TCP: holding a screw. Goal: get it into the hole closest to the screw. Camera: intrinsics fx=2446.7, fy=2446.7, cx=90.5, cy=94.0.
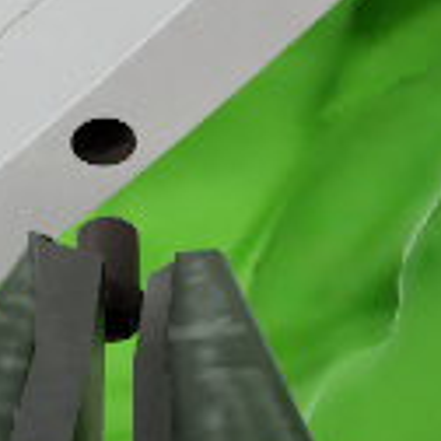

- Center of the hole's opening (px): (103, 142)
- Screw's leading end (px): (107, 238)
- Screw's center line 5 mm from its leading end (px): (108, 297)
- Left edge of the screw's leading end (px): (74, 239)
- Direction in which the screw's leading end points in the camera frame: [-0.01, -0.70, 0.71]
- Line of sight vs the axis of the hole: 43°
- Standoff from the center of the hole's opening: 8.5 mm
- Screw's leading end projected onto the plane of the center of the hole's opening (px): (103, 148)
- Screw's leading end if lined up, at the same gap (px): (107, 231)
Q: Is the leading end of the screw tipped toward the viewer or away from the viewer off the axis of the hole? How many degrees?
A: Toward, 3°
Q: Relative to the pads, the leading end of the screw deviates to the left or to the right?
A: Left
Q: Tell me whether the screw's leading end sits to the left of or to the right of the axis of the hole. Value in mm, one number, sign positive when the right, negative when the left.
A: 0.0
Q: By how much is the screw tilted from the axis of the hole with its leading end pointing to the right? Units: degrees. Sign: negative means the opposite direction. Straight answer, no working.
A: 1
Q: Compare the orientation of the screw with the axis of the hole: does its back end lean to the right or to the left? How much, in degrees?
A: Left, 1°
